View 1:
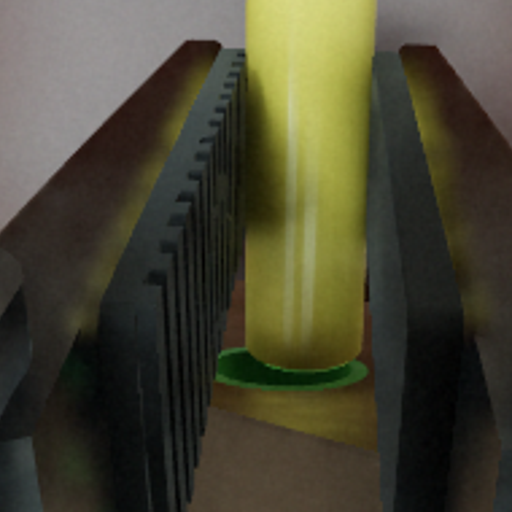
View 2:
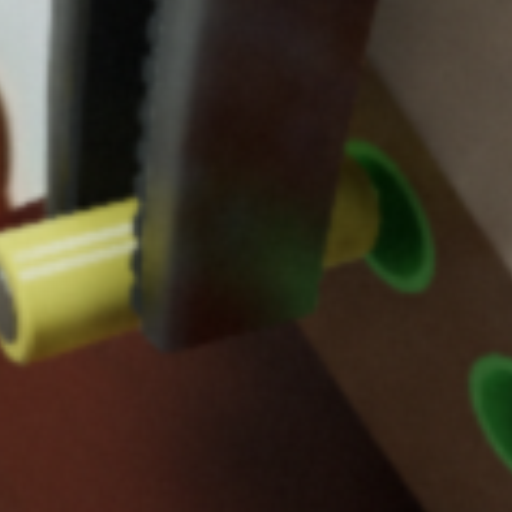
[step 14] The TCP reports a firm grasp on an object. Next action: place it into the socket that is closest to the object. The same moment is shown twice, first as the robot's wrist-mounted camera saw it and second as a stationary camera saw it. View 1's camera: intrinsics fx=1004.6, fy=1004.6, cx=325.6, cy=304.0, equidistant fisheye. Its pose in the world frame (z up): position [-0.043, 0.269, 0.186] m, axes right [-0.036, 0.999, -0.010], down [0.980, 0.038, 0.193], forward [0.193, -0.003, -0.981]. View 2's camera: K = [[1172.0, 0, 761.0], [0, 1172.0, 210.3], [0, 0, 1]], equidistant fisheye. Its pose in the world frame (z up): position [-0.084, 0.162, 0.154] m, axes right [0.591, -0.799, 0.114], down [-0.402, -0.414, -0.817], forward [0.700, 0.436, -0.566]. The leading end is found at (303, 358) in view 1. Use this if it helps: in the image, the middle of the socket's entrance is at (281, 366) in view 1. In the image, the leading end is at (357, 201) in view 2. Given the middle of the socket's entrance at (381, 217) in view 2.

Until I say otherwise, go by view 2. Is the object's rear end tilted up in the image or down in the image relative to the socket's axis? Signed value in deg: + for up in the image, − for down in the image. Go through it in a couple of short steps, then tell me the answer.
Leading end at (357, 201)
30 mm back along its center line: (156, 257)
If it were straight, that would be at (159, 303)
The difference has a component of 41.5 px up in the image
At about 8.7 px/mm, that's 41.5 / 8.7 = 4.8 mm
Its rear end leans asin(4.8 / 30) = 9° that way, so its leading end points down in the image
=> 9
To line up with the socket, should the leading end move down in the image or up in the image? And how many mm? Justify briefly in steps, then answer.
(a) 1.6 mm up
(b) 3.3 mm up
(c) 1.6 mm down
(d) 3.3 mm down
Leading end at (357, 201), socket at (381, 217)
Gap along the axis ≈ 1.7 mm
Pushed straight in, it lands at (367, 195)
Its miss has a component of 25.6 px up in the image
Scale that way ≈ 7.73 px/mm
Offset = 25.6 / 7.73 = 3.3 mm
=> d
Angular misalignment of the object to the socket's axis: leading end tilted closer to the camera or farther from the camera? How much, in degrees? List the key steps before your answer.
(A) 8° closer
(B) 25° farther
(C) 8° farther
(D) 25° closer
If it were straight, the object would be seen about 63° from end-on
It's seen about 55° from end-on
Its rear end leans 63 - 55 = 8° closer to the camera, so its leading end points farther from the camera
=> C
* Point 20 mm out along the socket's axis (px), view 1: (287, 205)
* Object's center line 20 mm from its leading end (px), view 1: (306, 201)
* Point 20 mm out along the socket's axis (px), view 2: (254, 284)
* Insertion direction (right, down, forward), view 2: [0.60, -0.40, 0.70]
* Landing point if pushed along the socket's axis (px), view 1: (303, 371)
